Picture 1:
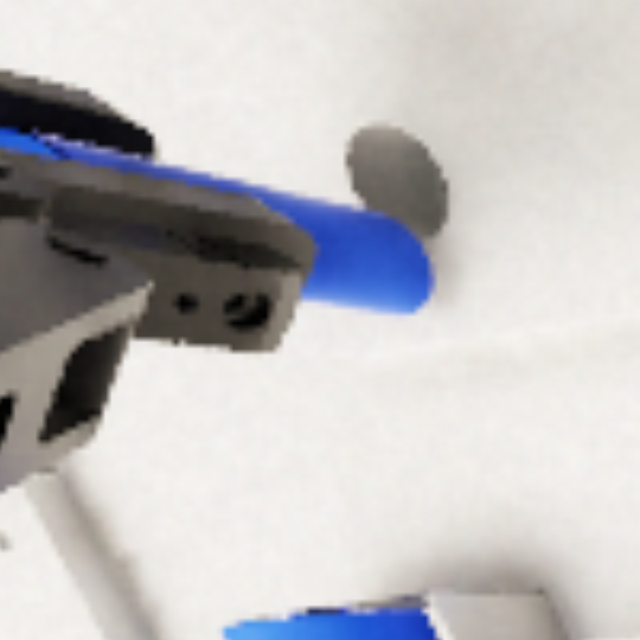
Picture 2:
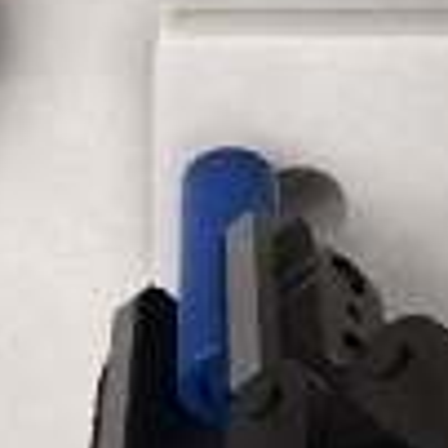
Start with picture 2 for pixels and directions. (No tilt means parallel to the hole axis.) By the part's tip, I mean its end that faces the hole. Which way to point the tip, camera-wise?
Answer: Away from the camera.
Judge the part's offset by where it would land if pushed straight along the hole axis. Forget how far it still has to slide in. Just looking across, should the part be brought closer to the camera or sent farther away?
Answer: farther away
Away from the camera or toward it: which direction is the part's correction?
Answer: Away from the camera.
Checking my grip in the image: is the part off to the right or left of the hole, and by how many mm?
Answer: Left, 11.3 mm
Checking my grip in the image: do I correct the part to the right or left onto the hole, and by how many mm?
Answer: Right, 11.3 mm
